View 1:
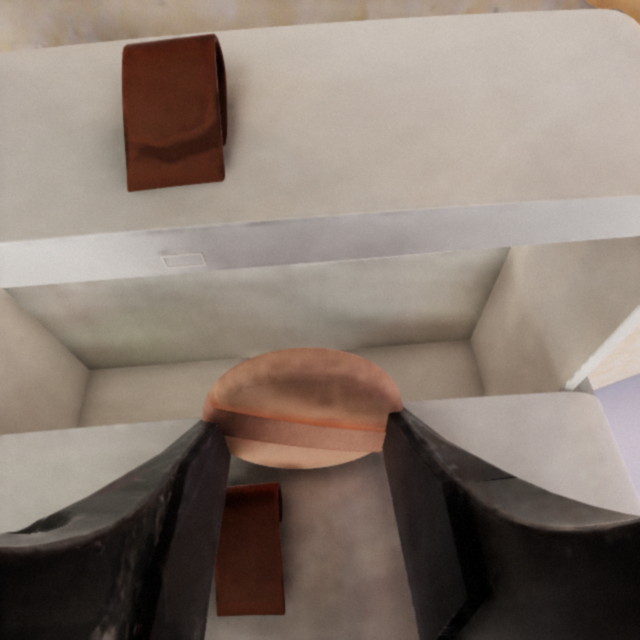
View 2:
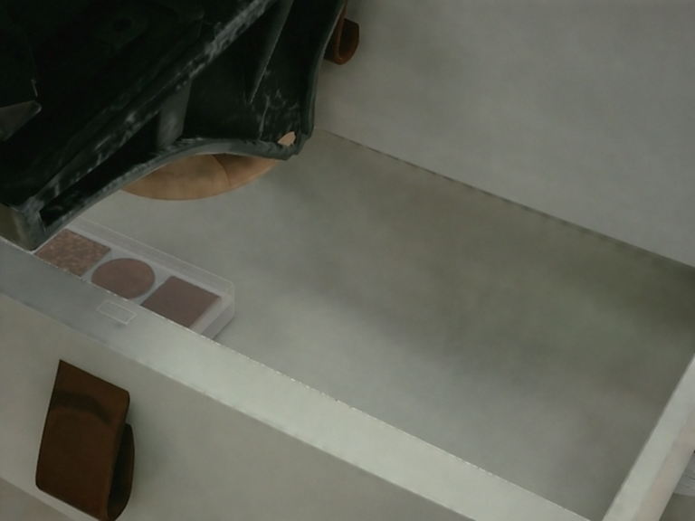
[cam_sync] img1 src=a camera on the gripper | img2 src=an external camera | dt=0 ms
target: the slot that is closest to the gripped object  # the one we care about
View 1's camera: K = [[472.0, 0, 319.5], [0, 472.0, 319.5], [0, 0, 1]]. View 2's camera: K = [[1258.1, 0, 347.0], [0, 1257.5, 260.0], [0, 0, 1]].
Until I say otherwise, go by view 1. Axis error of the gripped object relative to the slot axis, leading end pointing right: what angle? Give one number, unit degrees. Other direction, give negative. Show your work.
Leading end at (304, 402)
10 mm back along its center line: (305, 432)
If it were straight, that would be at (306, 435)
The difference has a component of 0.9 px left
At about 3.44 px/mm, that's 0.9 / 3.44 = 0.3 mm
Its rear end leans asin(0.3 / 10) = 2° that way, so its leading end points right
Answer: 2

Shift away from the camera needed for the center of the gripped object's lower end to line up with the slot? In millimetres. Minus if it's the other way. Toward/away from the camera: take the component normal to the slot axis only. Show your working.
View 1: leading end at (304, 402), slot at (231, 359)
View 2: leading end at (189, 124), slot at (236, 207)
Let g be the gap along the axis, d the offset away from view 1's camera, and s the offset to the right in view 1
s ≈ 22.0 mm
In view 1 it looks 12.4 mm out along the axis: 0.89 g + 0.46 d - 0.04 s = 12.4
In view 2 it looks -11.9 mm across the axis (right is positive): 0.68 d - 0.73 s = -11.9
Solving: g = 11.8 mm, d = 6.1 mm
Answer: -6.1

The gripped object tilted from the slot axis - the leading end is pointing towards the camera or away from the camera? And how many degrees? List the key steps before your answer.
If it were straight, the gripped object would be seen about 68° from end-on
It's seen about 58° from end-on
Its rear end leans 68 - 58 = 10° towards the camera, so its leading end points away from the camera
Answer: Away, 10 deg
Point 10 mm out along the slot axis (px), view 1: (229, 390)
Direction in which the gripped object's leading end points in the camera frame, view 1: [-0.05, -0.75, 0.66]
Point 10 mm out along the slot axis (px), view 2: (236, 175)
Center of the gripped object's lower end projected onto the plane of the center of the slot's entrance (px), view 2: (190, 161)
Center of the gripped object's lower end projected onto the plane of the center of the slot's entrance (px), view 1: (303, 367)
